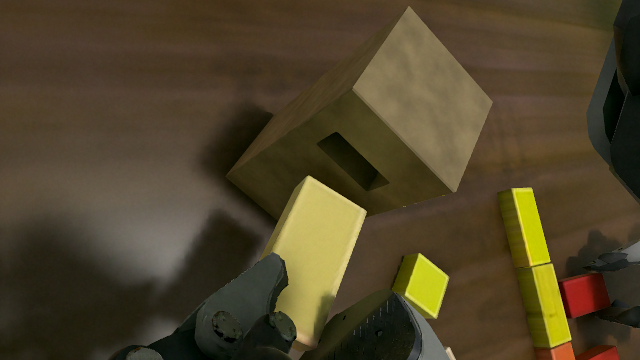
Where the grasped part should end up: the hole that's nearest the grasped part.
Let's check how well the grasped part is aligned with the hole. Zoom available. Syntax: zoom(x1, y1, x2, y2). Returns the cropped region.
zoom(160, 30, 460, 330)
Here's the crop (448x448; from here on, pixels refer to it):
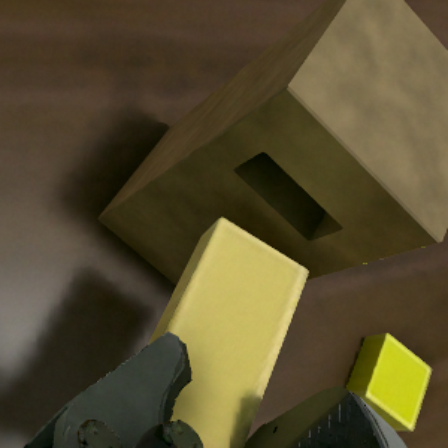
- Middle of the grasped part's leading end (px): [255, 251]
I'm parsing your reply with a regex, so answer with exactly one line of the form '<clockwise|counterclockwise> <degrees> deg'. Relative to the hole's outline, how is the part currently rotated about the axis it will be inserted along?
counterclockwise 10.1 deg
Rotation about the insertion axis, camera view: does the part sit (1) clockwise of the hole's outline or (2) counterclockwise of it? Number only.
2
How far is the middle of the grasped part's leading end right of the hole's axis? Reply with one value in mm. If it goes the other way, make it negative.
0.0
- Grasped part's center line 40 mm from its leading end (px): [200, 377]
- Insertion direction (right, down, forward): [0.46, -0.72, 0.52]
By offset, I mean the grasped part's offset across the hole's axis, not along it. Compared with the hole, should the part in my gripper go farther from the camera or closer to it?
It should go closer to the camera.
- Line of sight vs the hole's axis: 54.8°
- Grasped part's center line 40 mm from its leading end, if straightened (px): [184, 369]
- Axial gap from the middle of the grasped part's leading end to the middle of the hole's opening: 8.8 mm
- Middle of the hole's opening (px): [287, 198]
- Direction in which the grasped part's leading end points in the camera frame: [0.36, -0.76, 0.54]
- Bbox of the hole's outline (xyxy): [232, 150, 344, 241]
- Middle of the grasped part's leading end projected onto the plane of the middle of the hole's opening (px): [269, 229]
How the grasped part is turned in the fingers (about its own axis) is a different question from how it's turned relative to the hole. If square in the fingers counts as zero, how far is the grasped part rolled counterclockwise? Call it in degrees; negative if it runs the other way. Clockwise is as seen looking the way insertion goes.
9.0
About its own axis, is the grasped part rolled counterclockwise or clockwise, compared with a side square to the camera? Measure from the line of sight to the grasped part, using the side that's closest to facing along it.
Clockwise
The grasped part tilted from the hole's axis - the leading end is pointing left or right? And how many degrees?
Left, 6.5°
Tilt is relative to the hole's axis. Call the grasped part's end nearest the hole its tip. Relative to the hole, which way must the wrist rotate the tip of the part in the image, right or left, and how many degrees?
Right, 6.5 degrees
